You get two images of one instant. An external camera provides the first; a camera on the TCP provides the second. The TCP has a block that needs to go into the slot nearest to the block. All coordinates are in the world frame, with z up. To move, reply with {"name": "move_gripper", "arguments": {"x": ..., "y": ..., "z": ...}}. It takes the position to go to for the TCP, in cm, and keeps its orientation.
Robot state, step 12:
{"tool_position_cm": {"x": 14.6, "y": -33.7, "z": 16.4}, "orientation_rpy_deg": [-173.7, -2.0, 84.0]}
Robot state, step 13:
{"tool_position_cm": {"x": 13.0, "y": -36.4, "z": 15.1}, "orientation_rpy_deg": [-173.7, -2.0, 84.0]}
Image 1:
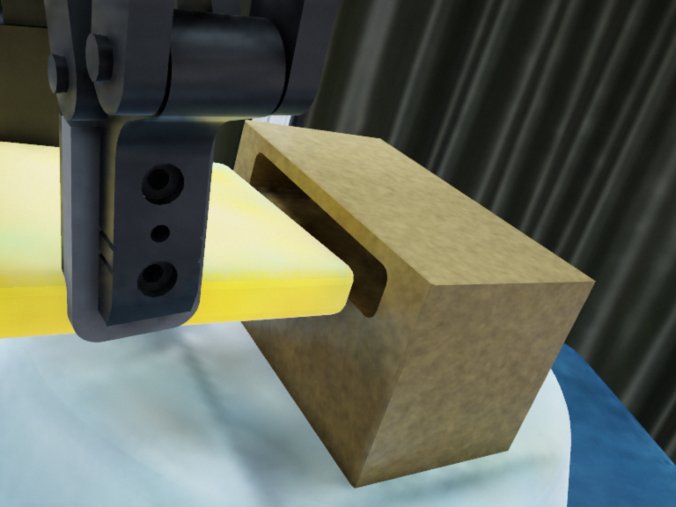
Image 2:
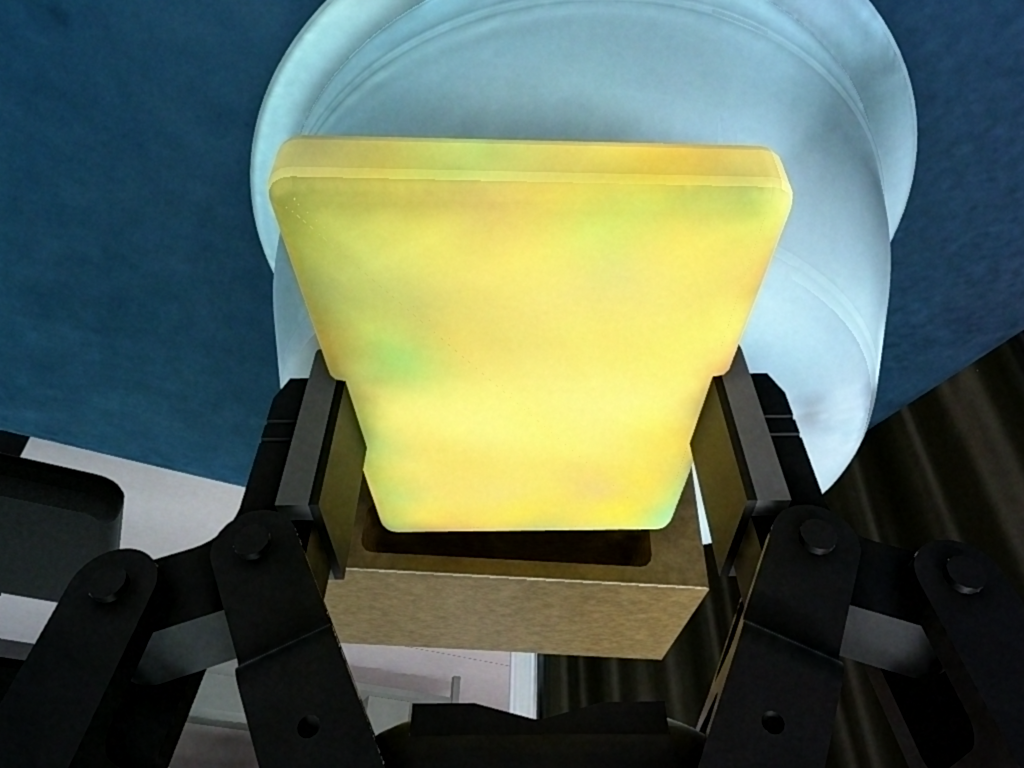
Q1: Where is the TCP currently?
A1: {"x": 13.0, "y": -36.4, "z": 15.1}
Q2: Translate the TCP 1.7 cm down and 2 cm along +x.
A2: {"name": "move_gripper", "arguments": {"x": 15.0, "y": -36.4, "z": 13.4}}
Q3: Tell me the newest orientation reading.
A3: [-173.7, -2.0, 84.0]
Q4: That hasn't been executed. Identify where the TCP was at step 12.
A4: {"x": 14.6, "y": -33.7, "z": 16.4}
